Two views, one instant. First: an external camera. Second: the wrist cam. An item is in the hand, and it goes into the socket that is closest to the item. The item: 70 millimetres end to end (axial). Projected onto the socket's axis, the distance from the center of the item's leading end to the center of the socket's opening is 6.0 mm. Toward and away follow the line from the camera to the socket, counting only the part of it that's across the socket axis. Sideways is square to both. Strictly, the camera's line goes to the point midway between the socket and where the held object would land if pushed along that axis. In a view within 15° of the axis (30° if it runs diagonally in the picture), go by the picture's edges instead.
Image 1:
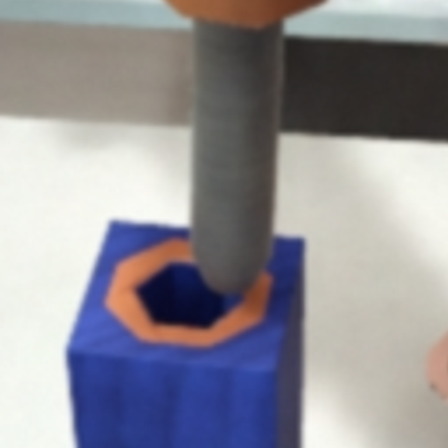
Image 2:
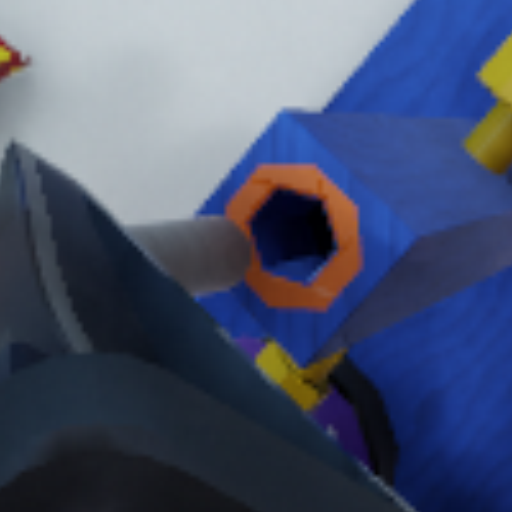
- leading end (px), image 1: [230, 277]
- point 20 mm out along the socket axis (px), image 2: [240, 246]
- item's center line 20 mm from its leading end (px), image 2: [165, 261]
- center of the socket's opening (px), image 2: [291, 235]
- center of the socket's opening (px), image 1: [189, 291]
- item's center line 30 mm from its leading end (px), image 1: [236, 81]
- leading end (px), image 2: [233, 249]
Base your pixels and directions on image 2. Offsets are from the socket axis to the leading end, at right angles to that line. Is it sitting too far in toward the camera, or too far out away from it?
Too far out away from it
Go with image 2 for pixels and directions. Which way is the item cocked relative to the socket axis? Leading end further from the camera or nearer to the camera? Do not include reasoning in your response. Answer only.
nearer
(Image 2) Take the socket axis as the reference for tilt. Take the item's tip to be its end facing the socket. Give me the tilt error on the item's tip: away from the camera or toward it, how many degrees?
Toward the camera, 4°
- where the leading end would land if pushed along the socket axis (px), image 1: [231, 314]
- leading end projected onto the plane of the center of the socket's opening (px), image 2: [248, 246]
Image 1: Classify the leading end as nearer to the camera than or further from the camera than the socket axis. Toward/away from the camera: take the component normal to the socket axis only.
nearer
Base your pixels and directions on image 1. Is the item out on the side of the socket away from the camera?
No
